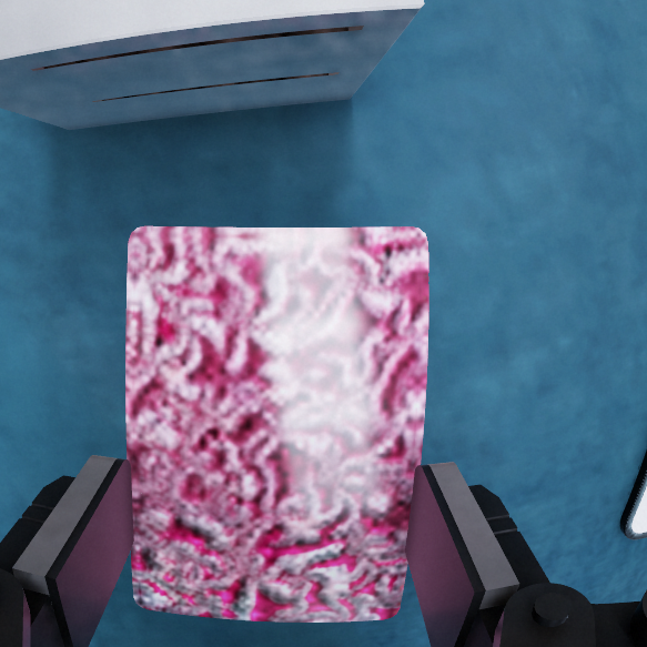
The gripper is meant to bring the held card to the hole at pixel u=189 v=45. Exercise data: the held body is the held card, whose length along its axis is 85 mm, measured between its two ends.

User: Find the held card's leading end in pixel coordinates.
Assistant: [278, 227]
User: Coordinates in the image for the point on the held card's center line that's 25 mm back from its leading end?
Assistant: [276, 362]
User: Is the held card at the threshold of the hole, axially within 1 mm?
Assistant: no
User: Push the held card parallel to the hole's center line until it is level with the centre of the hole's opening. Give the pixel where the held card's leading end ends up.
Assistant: [260, 46]
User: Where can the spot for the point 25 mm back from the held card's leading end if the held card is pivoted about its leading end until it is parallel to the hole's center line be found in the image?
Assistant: [289, 358]
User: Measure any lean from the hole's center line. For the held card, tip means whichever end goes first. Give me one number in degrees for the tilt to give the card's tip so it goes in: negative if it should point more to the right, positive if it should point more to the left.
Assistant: +6°
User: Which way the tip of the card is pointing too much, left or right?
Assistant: It points too much to the right.
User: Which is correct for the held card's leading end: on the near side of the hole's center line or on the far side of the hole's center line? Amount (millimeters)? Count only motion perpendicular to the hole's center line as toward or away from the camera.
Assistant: 5.3 mm to the far side
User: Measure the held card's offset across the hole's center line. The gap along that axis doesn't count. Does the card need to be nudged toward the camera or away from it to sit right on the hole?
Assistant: Toward it
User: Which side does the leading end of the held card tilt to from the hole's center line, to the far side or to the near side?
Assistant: far side
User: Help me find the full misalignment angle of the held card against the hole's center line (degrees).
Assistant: 9
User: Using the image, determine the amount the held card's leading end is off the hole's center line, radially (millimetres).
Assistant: 13.9
